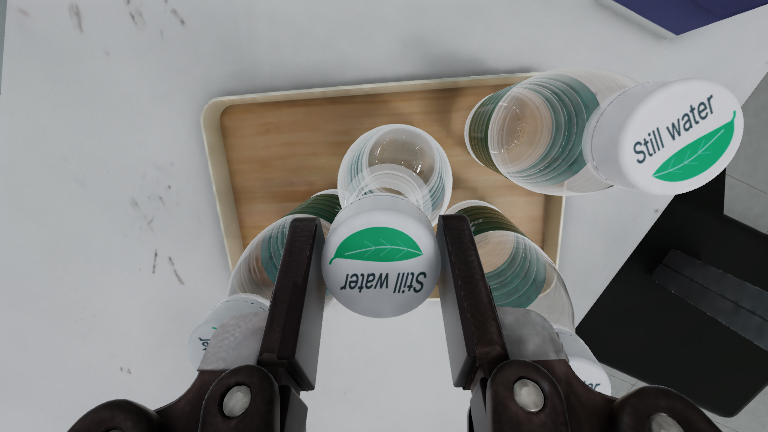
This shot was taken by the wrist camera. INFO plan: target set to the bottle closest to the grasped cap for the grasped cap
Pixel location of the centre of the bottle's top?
(383,221)

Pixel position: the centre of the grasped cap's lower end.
(381,244)

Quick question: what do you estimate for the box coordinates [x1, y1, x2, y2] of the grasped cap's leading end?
[328, 192, 434, 291]

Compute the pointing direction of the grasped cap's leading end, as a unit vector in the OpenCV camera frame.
[0.01, -0.29, 0.96]

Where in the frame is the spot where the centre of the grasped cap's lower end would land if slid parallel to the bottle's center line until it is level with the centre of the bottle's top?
(383,238)

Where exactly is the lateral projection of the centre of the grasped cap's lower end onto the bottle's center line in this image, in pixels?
(381,226)

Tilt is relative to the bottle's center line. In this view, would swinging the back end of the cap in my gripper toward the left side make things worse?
No

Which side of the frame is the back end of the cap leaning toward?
Right

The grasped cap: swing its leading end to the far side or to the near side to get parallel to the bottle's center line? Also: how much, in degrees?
0 degrees

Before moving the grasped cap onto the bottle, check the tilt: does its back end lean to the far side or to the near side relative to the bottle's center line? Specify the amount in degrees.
0 degrees

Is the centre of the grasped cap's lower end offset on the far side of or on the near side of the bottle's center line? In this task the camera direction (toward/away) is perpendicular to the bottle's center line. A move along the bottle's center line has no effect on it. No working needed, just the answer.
far side

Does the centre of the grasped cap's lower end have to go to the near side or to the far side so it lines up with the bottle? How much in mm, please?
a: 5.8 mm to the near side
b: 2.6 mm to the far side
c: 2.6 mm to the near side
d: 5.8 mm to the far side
a
